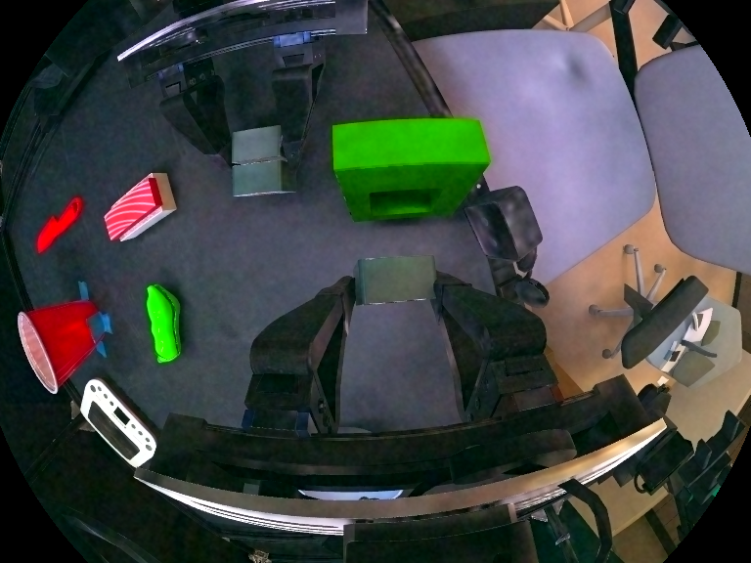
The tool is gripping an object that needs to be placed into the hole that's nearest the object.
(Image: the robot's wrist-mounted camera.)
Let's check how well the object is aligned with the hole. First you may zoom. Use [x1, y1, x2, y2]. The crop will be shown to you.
[270, 120, 480, 330]
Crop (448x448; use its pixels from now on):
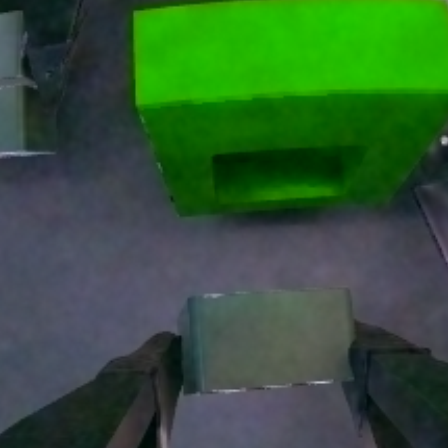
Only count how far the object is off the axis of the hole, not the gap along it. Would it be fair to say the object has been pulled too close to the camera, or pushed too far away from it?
pulled
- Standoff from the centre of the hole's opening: 33 mm
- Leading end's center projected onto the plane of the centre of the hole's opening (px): (244, 176)
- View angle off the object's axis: 81.6 degrees
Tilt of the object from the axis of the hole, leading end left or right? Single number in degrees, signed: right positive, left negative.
-0.6
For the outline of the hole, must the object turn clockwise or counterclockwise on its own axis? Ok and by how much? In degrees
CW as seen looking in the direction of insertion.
10.6 degrees counterclockwise
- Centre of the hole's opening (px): (285, 176)
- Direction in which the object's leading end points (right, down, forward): [-0.09, -0.99, 0.08]
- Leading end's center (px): (256, 303)
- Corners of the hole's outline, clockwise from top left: (209, 154), (370, 144), (344, 195), (216, 204)
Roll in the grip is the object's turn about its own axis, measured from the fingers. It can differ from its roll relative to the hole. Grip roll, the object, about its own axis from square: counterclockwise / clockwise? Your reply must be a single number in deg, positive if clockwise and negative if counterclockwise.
9.9
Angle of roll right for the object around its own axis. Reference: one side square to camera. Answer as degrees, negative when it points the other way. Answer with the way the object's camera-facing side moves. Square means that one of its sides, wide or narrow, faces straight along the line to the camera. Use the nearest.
12.7
